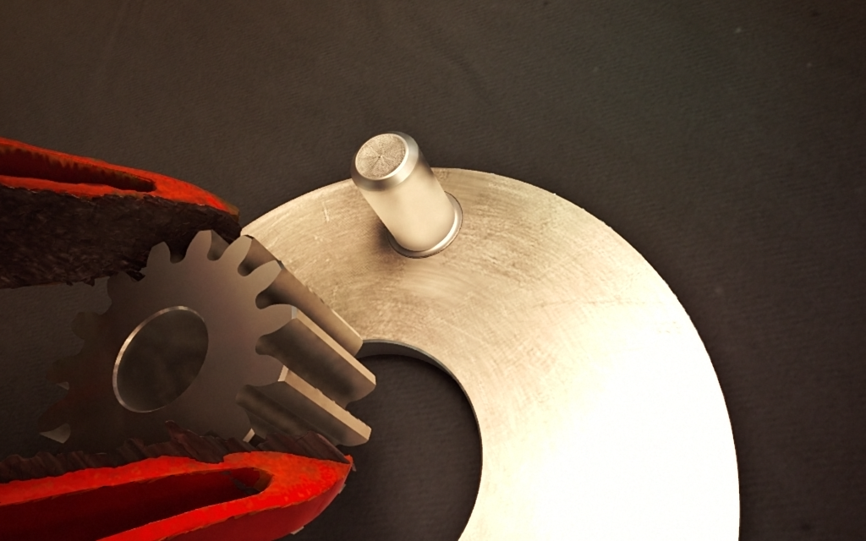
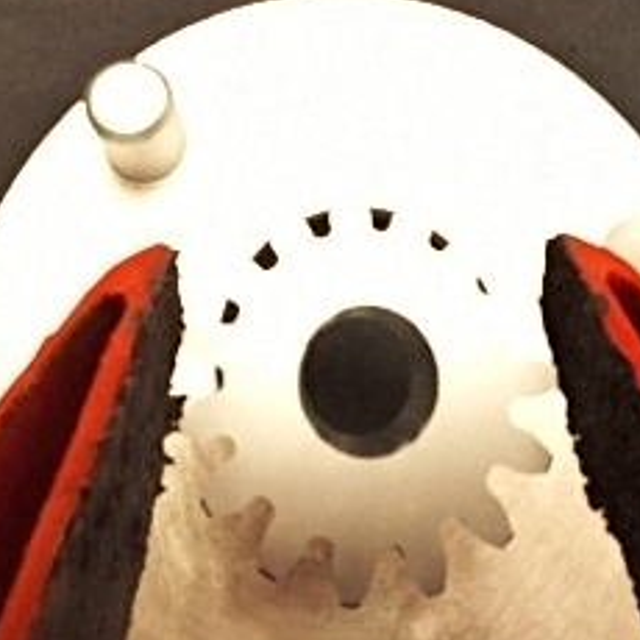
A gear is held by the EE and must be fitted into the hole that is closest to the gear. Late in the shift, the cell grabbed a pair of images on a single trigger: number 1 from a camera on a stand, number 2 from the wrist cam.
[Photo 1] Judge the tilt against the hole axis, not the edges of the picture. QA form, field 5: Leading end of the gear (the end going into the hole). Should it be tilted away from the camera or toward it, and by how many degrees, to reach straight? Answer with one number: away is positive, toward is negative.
4°
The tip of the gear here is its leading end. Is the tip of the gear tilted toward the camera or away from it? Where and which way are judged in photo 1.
toward
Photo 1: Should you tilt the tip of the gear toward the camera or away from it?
away
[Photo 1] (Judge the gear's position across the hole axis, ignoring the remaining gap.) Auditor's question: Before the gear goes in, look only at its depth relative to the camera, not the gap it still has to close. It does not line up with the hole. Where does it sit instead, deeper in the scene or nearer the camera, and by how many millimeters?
Deeper in the scene, 5.5 mm
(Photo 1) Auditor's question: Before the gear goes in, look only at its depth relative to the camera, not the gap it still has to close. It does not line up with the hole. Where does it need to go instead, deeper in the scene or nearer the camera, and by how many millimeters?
Nearer the camera, 5.5 mm
